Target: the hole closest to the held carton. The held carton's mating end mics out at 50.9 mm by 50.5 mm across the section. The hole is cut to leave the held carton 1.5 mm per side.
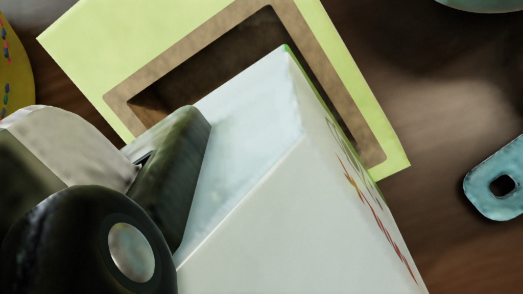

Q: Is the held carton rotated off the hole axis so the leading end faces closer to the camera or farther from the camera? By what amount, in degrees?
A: 3° farther
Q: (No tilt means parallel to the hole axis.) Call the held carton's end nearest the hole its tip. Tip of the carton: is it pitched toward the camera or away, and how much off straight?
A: Away, 3°
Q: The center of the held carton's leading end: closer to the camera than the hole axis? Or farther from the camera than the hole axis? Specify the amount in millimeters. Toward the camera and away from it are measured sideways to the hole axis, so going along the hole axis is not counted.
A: 2.9 mm farther
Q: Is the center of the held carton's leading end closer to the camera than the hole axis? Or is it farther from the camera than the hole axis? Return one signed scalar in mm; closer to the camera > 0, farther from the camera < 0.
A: -2.9
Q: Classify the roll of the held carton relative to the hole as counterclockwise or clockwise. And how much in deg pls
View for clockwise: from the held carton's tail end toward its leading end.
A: 0°
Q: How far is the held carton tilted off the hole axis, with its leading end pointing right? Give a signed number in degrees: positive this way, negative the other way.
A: -5
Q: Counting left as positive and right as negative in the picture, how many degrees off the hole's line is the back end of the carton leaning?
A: -5°
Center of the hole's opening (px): (244, 128)
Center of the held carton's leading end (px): (256, 171)
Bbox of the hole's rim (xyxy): [125, 1, 364, 224]
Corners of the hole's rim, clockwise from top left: (125, 102), (269, 1), (364, 155), (225, 224)
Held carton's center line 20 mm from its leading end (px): (254, 213)
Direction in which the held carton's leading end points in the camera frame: [0.01, -0.42, 0.91]
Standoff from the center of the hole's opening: 17.8 mm
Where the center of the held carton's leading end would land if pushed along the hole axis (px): (263, 143)
